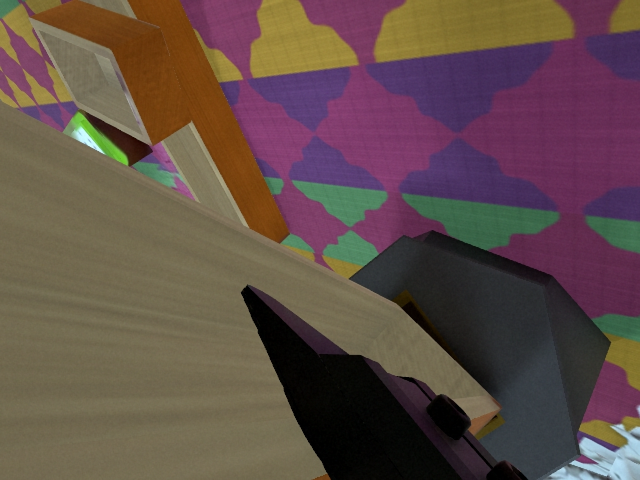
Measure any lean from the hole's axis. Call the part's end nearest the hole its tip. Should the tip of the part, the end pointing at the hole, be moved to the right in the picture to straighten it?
No
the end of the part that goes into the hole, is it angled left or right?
right
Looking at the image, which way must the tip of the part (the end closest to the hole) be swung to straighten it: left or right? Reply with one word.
left
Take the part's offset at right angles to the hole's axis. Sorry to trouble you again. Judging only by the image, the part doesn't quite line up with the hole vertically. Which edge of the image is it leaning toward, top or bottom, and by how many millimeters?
Bottom, 1.7 mm
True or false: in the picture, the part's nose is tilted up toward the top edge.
False
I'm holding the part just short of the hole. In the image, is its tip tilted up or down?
Down
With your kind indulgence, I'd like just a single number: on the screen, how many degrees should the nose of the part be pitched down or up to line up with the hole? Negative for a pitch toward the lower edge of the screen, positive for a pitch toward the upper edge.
+2.9°
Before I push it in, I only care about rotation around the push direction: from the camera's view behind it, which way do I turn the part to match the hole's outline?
Clockwise
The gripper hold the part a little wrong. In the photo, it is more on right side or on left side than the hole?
Right side
